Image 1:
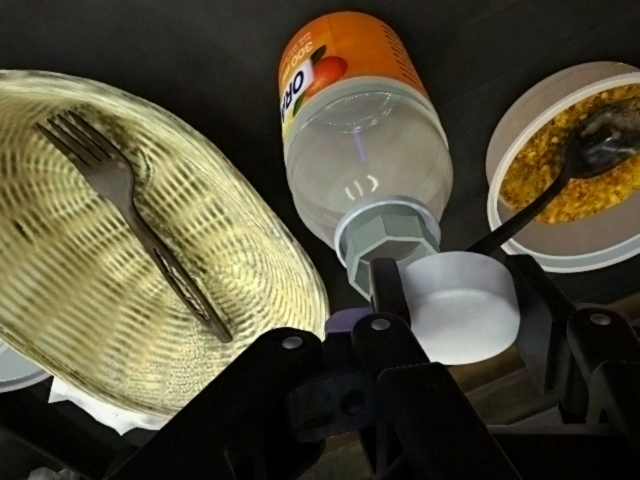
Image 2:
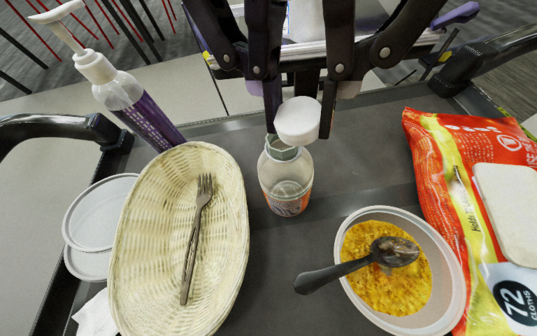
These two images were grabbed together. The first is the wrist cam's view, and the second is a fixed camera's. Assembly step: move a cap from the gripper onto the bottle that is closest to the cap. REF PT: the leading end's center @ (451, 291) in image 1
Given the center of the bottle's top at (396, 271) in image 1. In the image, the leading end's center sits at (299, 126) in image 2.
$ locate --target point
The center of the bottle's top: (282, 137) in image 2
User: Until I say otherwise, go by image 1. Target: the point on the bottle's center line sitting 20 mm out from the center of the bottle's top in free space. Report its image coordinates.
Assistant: (410, 321)
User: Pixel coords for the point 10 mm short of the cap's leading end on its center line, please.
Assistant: (454, 320)
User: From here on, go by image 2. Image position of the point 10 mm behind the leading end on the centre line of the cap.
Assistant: (297, 118)
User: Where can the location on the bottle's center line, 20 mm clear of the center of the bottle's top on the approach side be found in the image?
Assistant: (281, 119)
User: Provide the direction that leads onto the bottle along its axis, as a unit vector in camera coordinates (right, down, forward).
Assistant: [0.11, 0.48, 0.87]
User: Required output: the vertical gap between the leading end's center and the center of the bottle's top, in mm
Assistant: 13 mm
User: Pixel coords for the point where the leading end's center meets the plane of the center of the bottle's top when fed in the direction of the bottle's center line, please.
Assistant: (299, 137)
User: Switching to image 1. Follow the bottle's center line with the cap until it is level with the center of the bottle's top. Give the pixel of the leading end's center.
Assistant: (439, 261)
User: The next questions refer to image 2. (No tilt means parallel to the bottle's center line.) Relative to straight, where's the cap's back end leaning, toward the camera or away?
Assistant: It's leaning toward the camera.
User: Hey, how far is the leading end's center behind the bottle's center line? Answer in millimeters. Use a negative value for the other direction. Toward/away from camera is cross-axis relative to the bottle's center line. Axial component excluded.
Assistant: -1
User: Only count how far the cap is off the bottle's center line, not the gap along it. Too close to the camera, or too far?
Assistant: Too close.
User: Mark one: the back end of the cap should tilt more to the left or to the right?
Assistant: right
